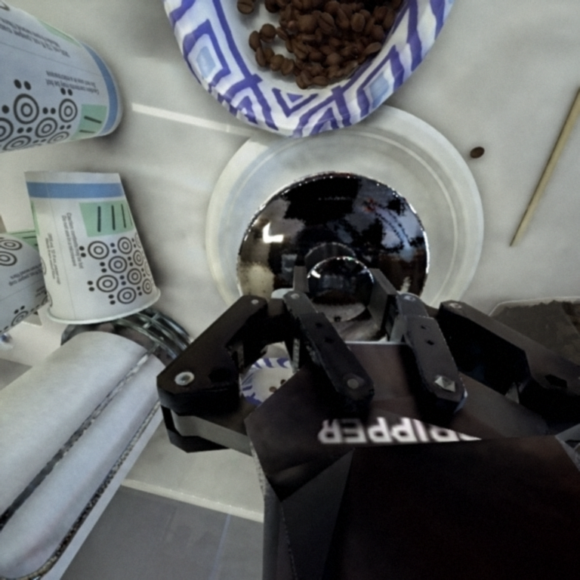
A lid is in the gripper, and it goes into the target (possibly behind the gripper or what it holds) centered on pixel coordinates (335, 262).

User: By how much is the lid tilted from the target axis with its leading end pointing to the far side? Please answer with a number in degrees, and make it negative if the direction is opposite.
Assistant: 5

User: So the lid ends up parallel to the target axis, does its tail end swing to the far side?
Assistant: Yes

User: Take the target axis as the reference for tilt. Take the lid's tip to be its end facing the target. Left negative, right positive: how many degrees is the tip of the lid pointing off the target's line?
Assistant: -9°

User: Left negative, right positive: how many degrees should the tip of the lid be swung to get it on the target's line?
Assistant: 9°

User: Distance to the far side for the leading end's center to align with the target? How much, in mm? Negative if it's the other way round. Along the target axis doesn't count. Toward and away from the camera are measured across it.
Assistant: 9.2

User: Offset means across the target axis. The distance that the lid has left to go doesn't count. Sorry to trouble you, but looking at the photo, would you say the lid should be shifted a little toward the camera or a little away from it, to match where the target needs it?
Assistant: away

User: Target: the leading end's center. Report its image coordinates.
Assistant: (328, 268)

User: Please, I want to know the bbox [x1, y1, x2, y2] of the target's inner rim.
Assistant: [223, 125, 462, 349]

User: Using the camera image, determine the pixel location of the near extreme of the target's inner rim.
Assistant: (338, 124)

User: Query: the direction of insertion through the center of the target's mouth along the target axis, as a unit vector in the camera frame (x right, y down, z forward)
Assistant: [0.14, -0.49, 0.86]

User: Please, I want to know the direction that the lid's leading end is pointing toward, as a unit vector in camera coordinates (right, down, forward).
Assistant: [-0.01, -0.41, 0.91]

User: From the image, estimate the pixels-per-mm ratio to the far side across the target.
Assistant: 1.1

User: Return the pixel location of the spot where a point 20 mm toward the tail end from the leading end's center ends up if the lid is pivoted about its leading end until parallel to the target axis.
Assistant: (328, 281)

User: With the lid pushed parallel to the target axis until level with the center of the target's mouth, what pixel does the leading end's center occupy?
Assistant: (329, 251)

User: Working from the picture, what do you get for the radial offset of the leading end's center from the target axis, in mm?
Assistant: 10.4
